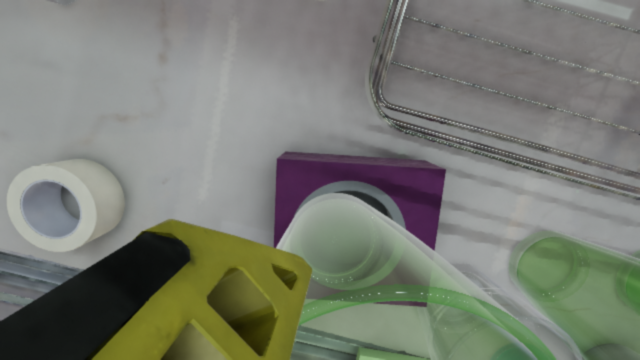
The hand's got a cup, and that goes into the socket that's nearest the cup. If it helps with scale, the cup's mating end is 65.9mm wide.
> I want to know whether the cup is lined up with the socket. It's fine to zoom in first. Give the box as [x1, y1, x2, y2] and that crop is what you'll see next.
[230, 50, 540, 360]
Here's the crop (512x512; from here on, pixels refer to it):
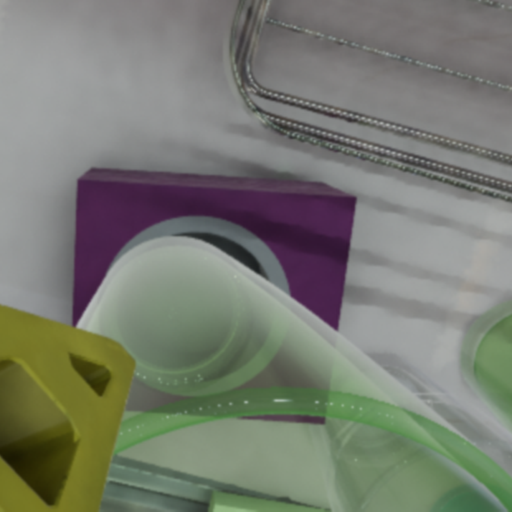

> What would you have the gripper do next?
Swing the cup's back end 3.2 degrees to the left, pivoting on its leading end. Move the cup 8.4 mm to the right and 6.5 mm further from the camera. Then slide it straight in.
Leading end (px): (174, 310)
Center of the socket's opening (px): (194, 309)
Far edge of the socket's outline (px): (203, 381)
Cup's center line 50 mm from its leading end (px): (187, 369)
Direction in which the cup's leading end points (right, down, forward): [-0.03, -0.17, 0.98]
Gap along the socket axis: 14.8 mm
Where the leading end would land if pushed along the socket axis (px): (173, 297)
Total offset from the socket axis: 10.6 mm
